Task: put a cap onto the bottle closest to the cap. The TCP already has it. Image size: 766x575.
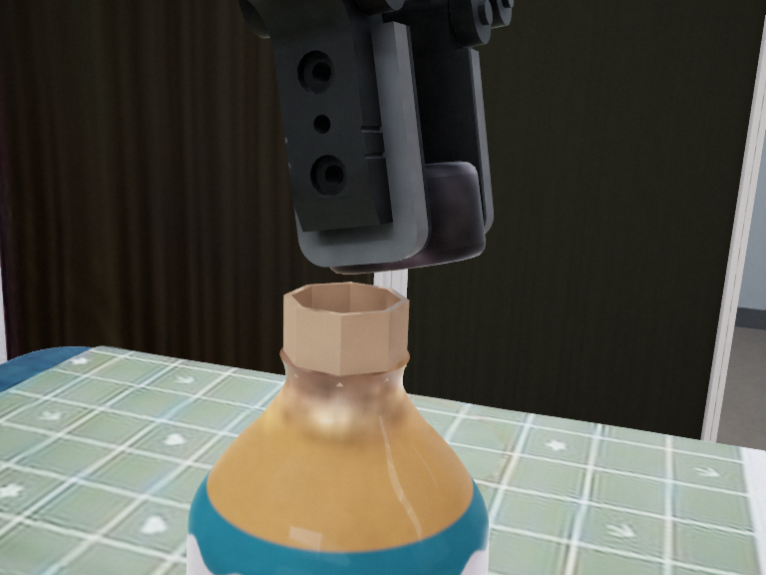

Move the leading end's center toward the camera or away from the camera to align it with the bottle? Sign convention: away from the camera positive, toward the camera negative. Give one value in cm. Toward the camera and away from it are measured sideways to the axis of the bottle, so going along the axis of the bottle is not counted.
0.50
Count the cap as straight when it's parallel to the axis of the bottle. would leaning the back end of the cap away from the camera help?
no
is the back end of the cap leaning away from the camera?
yes
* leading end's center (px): [408, 264]
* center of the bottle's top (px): [346, 297]
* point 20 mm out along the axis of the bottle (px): [349, 196]
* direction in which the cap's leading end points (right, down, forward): [0.14, 0.99, 0.08]
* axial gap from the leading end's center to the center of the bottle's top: 0.84 cm
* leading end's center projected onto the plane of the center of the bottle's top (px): [406, 306]
